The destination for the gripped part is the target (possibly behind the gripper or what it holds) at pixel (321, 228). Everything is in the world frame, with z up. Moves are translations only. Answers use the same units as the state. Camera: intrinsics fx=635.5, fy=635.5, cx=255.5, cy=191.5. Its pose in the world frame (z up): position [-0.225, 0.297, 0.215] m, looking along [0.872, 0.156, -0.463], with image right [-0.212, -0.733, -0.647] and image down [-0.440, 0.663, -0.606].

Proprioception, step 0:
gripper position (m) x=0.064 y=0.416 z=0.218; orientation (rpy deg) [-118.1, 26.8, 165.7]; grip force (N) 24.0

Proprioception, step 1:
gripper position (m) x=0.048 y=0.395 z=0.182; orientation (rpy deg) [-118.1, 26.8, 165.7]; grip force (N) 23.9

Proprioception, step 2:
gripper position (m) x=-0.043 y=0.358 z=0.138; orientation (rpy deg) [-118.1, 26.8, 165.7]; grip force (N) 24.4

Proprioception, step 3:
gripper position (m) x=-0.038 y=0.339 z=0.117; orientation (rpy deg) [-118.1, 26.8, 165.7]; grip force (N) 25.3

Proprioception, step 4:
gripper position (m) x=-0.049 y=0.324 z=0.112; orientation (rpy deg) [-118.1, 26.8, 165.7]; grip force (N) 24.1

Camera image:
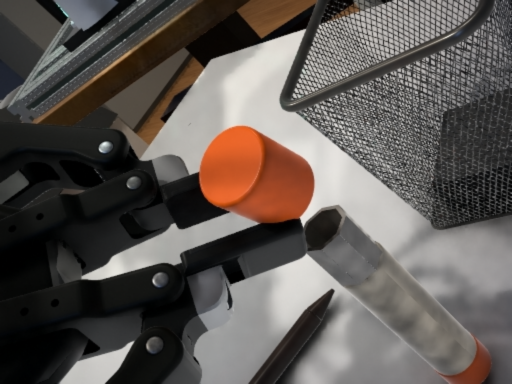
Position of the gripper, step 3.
x=-0.038 y=0.339 z=0.117

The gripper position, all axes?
x=-0.049 y=0.324 z=0.112

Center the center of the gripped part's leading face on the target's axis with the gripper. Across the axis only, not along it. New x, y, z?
x=-0.049 y=0.324 z=0.112
